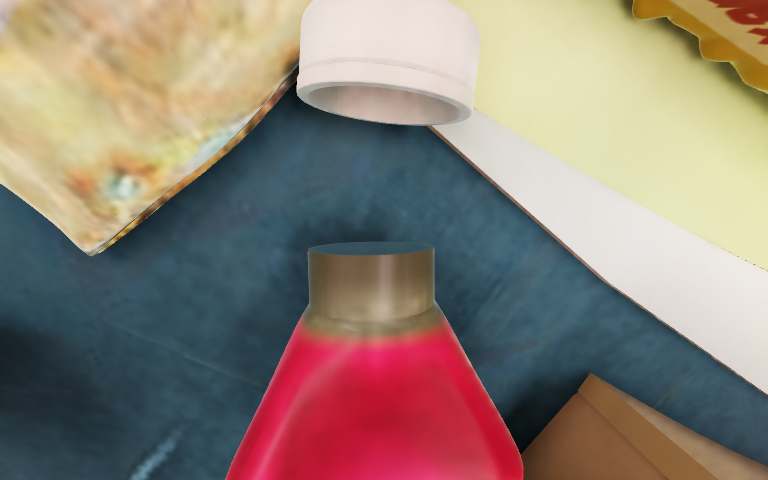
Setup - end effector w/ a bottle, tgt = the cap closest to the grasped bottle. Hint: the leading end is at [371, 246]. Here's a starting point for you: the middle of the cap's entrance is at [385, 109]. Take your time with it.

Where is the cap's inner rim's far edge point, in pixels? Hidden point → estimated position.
[383, 122]
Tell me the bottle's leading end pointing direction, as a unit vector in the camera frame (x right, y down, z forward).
[-0.01, -1.00, -0.08]
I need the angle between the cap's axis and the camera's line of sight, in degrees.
78.9
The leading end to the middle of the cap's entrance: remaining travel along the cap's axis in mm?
36 mm
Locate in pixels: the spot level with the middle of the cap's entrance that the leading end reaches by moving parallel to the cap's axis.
[384, 109]
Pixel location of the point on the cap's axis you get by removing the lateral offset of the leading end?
[371, 247]
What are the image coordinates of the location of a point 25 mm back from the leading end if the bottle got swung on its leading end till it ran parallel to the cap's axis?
[363, 325]
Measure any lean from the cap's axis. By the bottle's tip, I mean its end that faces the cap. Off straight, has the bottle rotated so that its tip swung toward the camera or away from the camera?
Away from the camera
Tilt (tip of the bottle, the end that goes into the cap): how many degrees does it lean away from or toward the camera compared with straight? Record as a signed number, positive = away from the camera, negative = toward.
10.1°
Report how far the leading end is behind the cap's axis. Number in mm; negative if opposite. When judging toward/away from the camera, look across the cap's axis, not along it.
0
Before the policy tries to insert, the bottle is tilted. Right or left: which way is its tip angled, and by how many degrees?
Left, 6.6 degrees
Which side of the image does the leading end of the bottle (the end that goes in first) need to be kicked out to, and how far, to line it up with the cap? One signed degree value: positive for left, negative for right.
-6.6°
